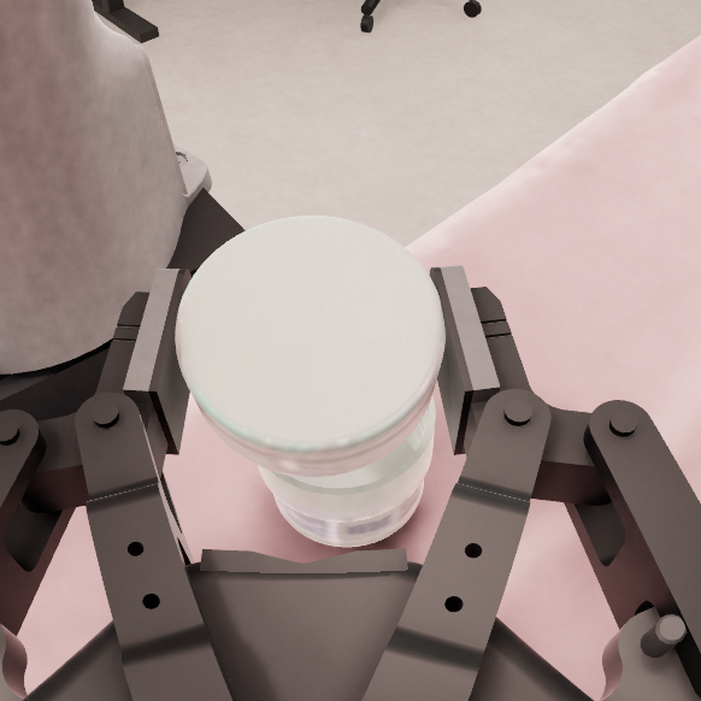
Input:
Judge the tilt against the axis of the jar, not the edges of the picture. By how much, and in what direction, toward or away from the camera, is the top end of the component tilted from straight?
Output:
12° toward the camera
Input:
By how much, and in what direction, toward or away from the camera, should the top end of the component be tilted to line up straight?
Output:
12° away from the camera
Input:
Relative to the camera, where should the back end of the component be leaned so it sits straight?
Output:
Away from the camera
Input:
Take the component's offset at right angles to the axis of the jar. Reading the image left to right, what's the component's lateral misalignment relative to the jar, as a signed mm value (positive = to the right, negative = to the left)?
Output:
-5.0 mm
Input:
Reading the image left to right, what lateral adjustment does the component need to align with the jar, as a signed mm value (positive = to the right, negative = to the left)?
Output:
+5.0 mm
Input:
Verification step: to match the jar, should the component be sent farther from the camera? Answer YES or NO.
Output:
YES
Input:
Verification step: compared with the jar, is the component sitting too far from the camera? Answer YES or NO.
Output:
NO
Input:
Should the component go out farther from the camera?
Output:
Yes
